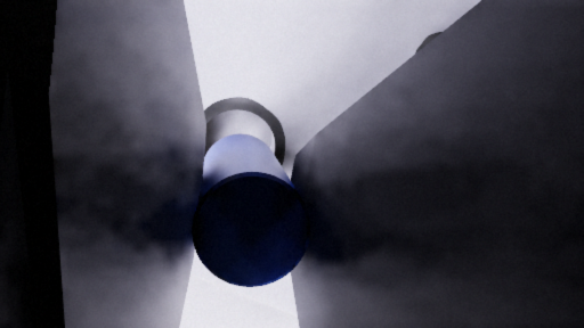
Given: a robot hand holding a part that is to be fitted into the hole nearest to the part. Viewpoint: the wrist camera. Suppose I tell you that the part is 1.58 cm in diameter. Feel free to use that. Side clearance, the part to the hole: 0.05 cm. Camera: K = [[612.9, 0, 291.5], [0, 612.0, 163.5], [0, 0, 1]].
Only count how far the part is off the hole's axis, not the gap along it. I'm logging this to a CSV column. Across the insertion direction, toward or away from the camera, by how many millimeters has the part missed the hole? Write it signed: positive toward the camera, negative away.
-2.8

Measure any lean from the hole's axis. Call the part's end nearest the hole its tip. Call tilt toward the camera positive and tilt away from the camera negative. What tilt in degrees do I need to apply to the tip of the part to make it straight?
+10°

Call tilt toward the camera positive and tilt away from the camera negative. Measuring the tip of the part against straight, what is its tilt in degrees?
-10°
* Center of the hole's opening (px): [236, 147]
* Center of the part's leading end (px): [240, 170]
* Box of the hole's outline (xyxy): [197, 110, 275, 183]
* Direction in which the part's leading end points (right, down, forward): [-0.12, -0.15, 0.98]
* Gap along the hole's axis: 0.0076 m
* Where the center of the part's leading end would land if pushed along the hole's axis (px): [238, 159]
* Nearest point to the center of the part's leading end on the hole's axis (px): [238, 158]
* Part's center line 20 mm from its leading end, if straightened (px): [245, 206]
